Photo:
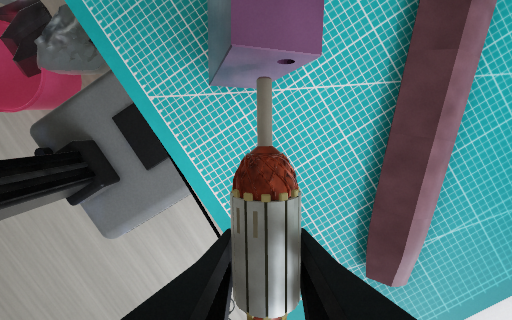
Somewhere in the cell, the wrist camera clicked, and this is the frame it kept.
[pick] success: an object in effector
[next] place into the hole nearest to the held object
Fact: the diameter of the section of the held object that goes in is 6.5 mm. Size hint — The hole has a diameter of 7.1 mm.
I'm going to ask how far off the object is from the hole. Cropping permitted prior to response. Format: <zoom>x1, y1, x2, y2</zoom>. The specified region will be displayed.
<zoom>200, 40, 310, 150</zoom>
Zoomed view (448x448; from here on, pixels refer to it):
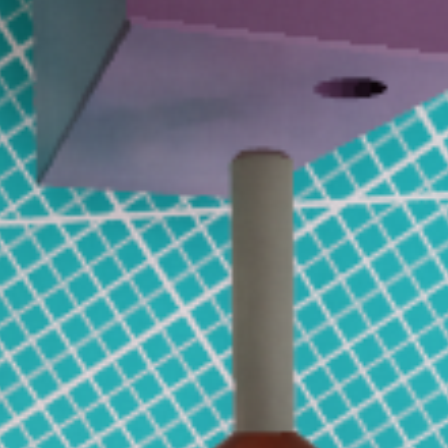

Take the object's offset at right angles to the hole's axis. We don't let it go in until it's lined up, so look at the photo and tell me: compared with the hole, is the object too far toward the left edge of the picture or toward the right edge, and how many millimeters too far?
Toward the left edge, 8.8 mm

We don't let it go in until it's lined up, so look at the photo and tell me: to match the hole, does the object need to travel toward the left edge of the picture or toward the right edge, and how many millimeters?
Toward the right edge, 8.8 mm

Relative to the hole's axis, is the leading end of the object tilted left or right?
left

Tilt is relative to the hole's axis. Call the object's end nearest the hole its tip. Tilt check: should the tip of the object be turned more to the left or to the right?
right
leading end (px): (261, 154)
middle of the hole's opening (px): (350, 88)
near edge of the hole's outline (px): (352, 77)
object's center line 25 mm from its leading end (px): (264, 398)
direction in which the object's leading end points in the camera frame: [-0.02, -0.99, -0.12]
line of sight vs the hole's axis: 75°
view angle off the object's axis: 77°
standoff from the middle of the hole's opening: 5.8 mm
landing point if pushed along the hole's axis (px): (262, 95)
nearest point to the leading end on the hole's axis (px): (348, 149)
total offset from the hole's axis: 9.0 mm
